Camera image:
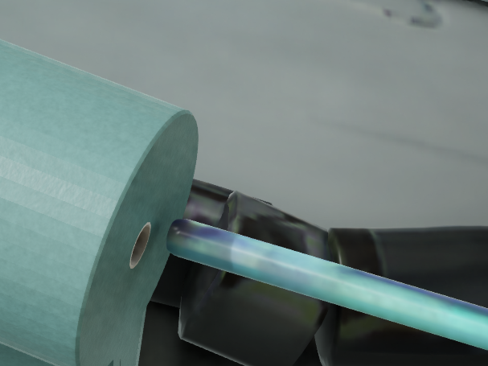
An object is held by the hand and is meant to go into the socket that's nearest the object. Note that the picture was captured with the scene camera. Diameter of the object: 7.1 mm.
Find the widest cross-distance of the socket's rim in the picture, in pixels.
45 px
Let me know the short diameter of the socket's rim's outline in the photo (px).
10 px
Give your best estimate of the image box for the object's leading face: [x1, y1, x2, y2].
[163, 216, 178, 252]
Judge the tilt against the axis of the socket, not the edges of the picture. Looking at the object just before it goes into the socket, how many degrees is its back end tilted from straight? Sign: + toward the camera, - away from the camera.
+4°
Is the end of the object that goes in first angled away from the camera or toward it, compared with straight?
away
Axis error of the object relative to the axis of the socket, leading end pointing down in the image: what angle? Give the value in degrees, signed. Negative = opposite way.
4
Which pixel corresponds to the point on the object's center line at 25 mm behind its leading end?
x=297, y=272
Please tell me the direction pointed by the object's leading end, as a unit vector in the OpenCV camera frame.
[-0.91, -0.27, 0.32]
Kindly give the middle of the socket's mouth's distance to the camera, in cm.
50.5 cm
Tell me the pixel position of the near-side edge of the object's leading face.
x=165, y=232
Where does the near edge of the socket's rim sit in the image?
x=135, y=243
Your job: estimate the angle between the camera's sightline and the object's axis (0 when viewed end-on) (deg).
73°
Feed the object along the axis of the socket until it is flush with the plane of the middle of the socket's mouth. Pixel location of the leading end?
x=156, y=228
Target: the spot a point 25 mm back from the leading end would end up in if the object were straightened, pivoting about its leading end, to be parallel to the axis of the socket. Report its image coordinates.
x=295, y=283
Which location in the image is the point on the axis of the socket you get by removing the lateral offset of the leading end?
x=155, y=251
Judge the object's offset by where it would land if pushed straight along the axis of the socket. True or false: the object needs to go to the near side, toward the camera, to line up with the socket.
True
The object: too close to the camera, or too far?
Too far
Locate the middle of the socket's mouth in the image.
x=140, y=245
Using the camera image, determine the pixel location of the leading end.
x=171, y=234
